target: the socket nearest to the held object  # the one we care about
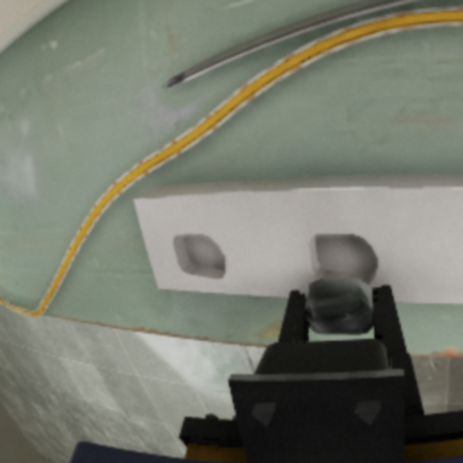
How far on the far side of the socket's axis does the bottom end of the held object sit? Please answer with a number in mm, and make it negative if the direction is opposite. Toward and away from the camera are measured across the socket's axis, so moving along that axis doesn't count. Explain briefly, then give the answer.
Leading end at [342, 295], socket at [343, 260]
Gap along the axis ≈ 5.2 mm
Pushed straight in, it lands at [344, 289]
Its miss has a component of 26.6 px away from the camera
Scale that way ≈ 2.05 px/mm
Offset = 26.6 / 2.05 = 13.0 mm
Answer: 13.0

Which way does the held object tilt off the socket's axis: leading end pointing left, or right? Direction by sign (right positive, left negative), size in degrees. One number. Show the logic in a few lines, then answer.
Leading end at [342, 295]
10 mm back along its center line: [342, 312]
If it were straight, that would be at [337, 309]
The difference has a component of 6.0 px right
At about 2.54 px/mm, that's 6.0 / 2.54 = 2.4 mm
Its rear end leans asin(2.4 / 10) = 14° that way, so its leading end points left
Answer: -14

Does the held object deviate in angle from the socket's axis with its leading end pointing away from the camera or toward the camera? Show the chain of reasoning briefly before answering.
Leading end at [342, 295]
10 mm back along its center line: [342, 312]
If it were straight, that would be at [337, 309]
The difference has a component of 1.7 px away from the camera
At about 2.04 px/mm, that's 1.7 / 2.04 = 0.8 mm
Its rear end leans asin(0.8 / 10) = 5° that way, so its leading end points toward the camera
Answer: toward

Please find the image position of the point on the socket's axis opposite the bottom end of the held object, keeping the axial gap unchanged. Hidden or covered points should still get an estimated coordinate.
[341, 266]
